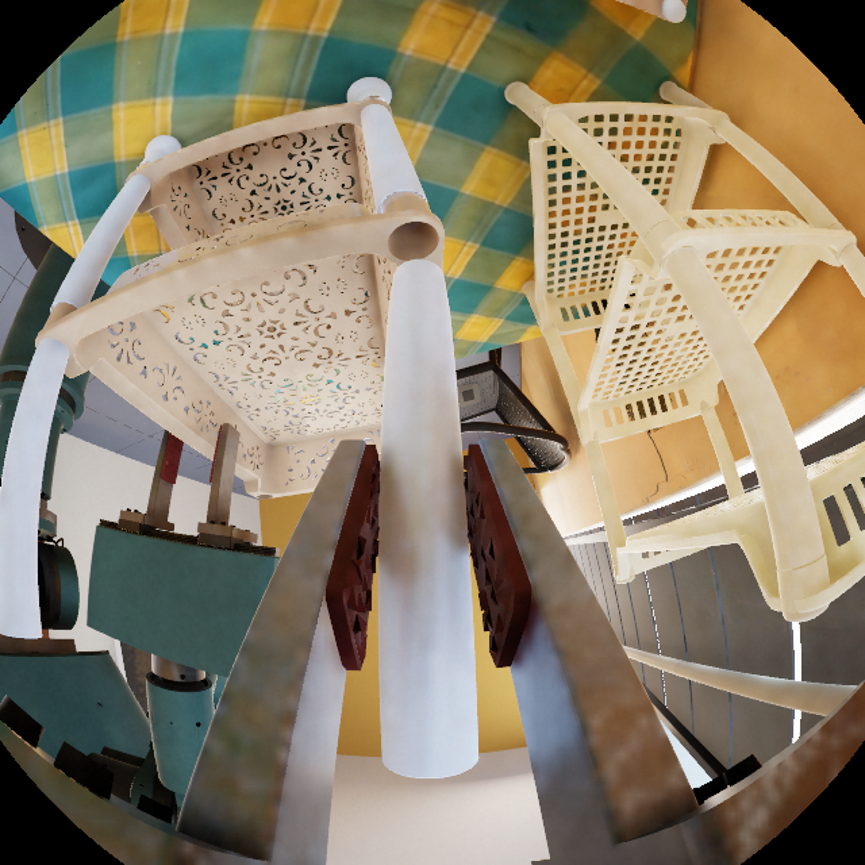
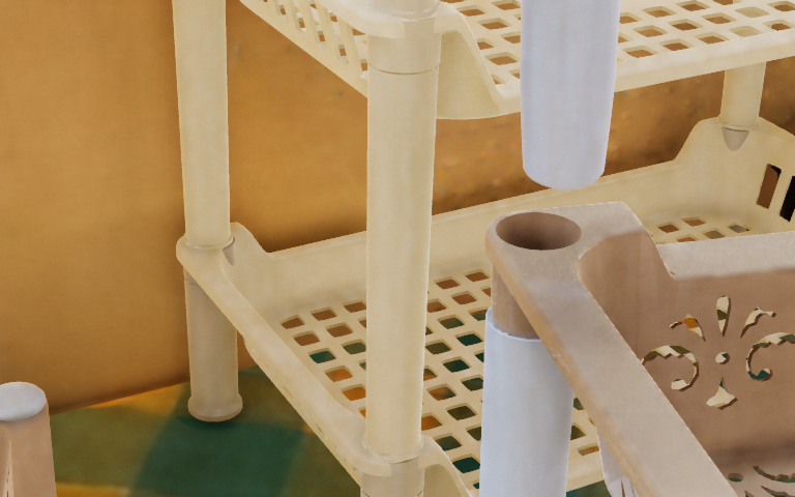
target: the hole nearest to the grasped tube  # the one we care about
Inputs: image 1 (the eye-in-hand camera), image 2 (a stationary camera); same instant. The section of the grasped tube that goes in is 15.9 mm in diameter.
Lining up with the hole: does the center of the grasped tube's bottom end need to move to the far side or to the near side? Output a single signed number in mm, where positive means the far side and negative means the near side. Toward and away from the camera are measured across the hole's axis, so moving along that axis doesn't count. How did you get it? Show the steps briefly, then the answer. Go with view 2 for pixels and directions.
View 2: leading end at (563, 167), hole at (538, 231)
View 1: leading end at (418, 278), hole at (413, 241)
Let g be the gap along the axis, d the offset away from view 2's camera, and s the offset to the right in view 2
s ≈ 3.8 mm
In view 2 it looks 12.2 mm out along the axis: 0.9 g + 0.44 d = 12.2
In view 1 it looks -1.2 mm across the axis (right is positive): 0.86 d - 0.5 s = -1.2
Solving: g = 13.2 mm, d = 0.8 mm
Answer: -0.8
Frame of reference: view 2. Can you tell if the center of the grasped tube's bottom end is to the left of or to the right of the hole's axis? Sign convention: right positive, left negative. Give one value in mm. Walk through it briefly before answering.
Leading end at (563, 167), hole at (538, 231)
Gap along the axis ≈ 13.2 mm
Pushed straight in, it lands at (559, 230)
Its miss has a component of 20.3 px right
Scale that way ≈ 5.3 px/mm
Offset = 20.3 / 5.3 = 3.8 mm
Answer: 3.8
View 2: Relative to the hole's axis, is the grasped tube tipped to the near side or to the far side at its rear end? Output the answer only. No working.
near side
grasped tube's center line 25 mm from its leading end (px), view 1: (419, 339)
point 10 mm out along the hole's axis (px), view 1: (418, 261)
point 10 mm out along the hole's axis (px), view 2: (541, 183)
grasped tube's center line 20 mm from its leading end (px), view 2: (567, 73)
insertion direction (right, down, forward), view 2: [-0.02, 0.89, 0.45]
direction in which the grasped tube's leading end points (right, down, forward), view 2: [0.03, 0.80, 0.60]
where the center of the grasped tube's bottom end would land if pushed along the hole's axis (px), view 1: (412, 251)
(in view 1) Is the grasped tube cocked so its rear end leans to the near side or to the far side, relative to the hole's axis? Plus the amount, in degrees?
6 degrees to the near side
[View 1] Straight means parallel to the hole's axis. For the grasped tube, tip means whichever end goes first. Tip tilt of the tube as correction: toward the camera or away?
As correction, the tip should be tilted 6° toward the camera.
